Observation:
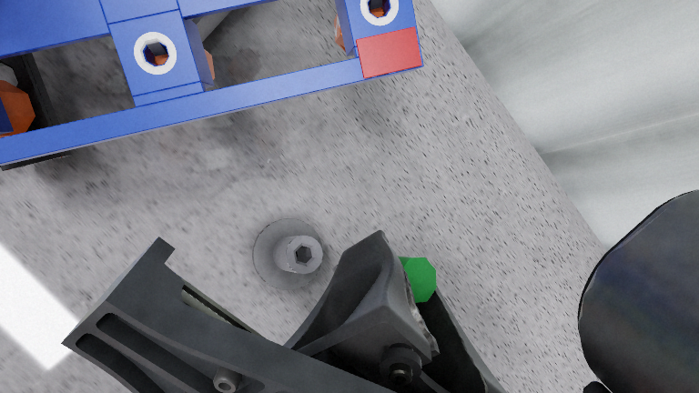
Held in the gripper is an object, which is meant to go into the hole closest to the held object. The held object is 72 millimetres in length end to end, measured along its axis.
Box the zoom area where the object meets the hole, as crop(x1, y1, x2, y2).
crop(270, 210, 370, 310)
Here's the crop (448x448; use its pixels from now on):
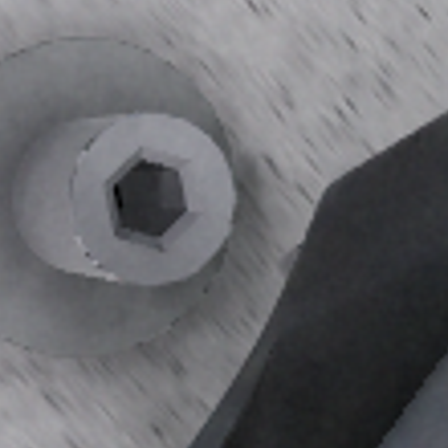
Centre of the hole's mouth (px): (153, 199)
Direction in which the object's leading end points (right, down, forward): [-0.45, 0.11, 0.89]
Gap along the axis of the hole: 2.58 cm
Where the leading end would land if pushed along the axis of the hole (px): (219, 256)

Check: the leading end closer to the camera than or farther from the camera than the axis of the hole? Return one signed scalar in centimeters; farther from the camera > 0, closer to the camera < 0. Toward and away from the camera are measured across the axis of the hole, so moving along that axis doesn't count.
0.95

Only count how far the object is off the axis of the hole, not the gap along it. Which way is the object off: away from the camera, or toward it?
away

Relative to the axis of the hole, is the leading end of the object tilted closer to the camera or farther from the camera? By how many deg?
Hard to tell from this view: somewhere between 21 deg closer and 40 deg farther. I'd look again from closer, or from another side.
